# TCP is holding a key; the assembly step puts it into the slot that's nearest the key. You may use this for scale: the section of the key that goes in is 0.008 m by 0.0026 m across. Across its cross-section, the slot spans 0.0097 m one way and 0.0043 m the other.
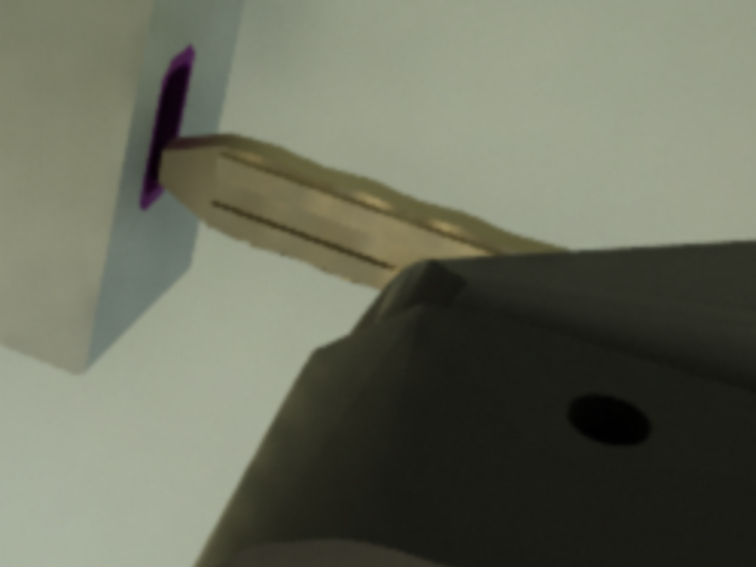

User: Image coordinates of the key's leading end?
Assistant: (164, 160)
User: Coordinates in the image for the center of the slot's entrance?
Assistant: (167, 128)
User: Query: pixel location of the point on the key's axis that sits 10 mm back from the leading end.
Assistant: (300, 209)
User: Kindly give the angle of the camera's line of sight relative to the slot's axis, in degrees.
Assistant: 73
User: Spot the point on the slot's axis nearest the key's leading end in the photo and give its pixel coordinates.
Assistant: (182, 134)
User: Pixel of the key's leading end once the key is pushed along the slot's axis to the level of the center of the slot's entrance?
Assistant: (148, 154)
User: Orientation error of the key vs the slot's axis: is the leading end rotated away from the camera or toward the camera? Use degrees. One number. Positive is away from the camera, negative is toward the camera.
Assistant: -4
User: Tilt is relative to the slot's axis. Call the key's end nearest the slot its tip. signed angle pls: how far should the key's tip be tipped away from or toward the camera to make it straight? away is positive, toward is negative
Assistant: +4°
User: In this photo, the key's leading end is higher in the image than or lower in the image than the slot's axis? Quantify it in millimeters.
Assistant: 2 mm lower
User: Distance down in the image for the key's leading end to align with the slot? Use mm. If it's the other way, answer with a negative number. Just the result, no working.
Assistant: -2
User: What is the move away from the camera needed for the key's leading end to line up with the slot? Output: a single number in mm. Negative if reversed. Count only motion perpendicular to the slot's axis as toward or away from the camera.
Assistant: 2
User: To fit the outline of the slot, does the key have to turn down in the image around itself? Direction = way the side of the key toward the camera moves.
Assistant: no
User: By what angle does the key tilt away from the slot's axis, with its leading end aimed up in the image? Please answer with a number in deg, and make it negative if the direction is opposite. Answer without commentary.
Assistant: -1
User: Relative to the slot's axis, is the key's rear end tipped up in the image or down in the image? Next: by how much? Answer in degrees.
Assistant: 1° up
